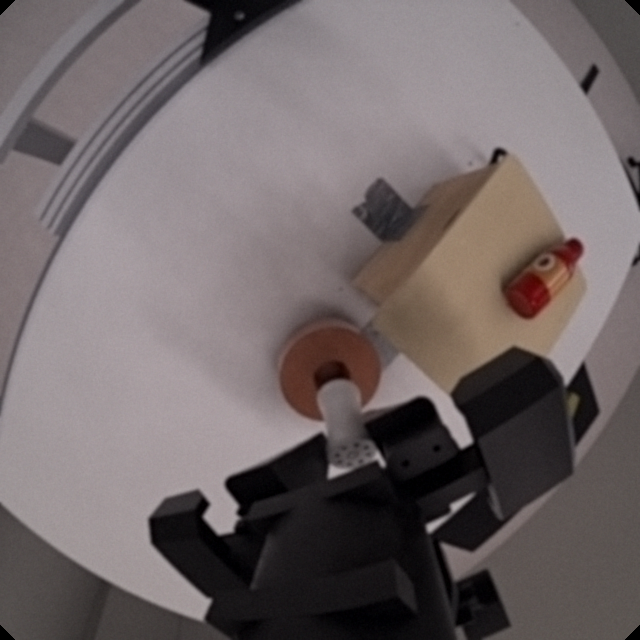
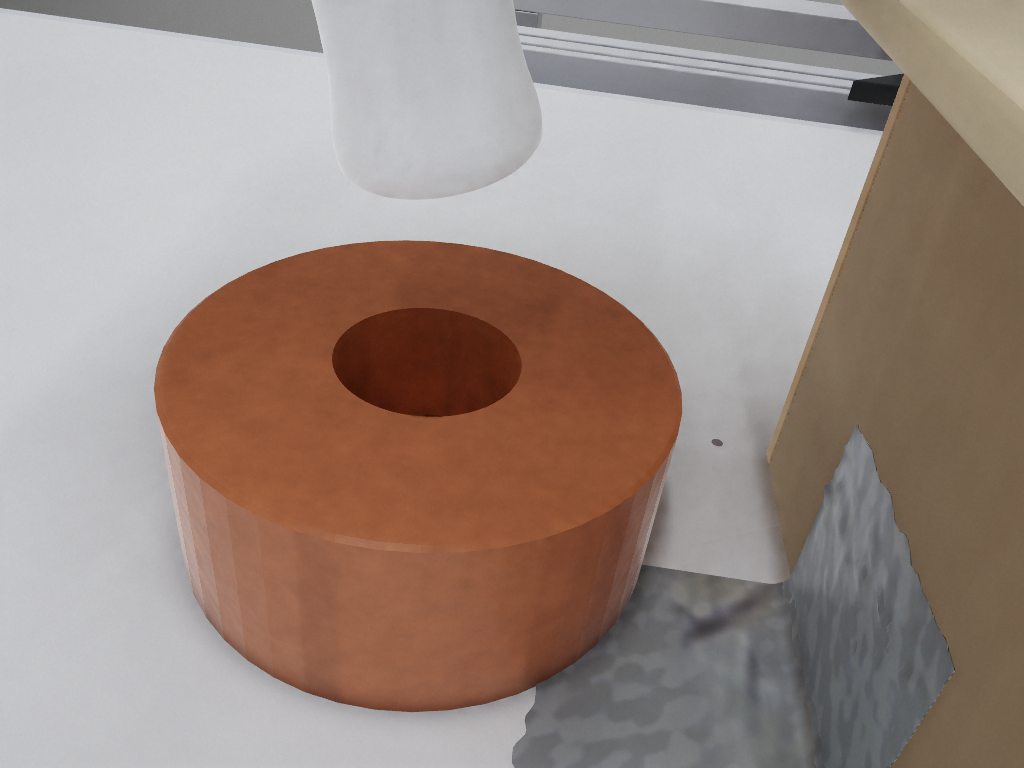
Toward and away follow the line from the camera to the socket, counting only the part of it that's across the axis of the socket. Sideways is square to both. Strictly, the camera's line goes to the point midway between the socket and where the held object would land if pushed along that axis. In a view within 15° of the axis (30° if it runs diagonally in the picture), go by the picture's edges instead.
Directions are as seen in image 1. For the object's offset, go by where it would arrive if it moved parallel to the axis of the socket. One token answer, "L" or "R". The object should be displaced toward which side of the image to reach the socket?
R

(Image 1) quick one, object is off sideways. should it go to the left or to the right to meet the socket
to the right

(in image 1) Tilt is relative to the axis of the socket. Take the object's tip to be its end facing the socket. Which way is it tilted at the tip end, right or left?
right

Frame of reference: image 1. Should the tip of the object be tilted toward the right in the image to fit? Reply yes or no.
no

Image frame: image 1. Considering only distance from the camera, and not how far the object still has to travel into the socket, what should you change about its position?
Move it farther from the camera

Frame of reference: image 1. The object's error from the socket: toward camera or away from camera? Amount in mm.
Toward camera, 2.7 mm.

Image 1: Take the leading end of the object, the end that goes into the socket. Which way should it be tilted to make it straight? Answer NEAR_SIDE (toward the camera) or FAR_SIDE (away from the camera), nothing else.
FAR_SIDE
